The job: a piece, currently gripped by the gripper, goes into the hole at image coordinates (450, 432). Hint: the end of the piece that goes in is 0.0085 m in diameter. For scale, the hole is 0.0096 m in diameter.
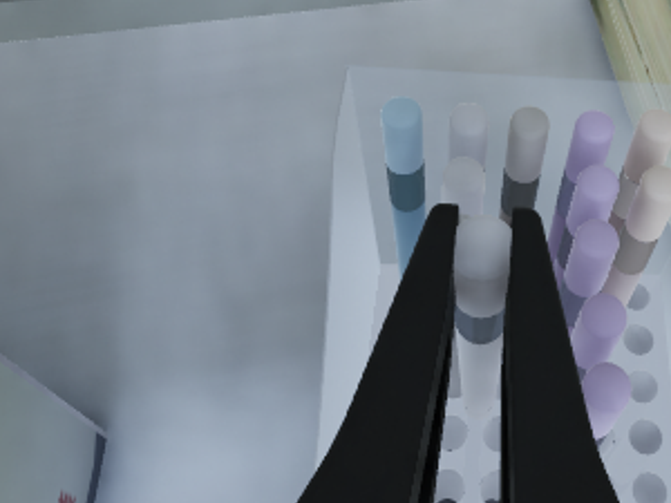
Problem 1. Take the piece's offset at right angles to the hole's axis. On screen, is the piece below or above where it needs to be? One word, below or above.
above
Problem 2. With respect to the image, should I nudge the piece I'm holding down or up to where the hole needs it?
down
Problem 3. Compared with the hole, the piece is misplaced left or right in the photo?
Right
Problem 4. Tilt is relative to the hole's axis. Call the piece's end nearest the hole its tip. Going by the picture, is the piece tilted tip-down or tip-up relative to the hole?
tip-up
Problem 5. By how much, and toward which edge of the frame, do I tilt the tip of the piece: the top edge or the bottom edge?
8° toward the bottom edge
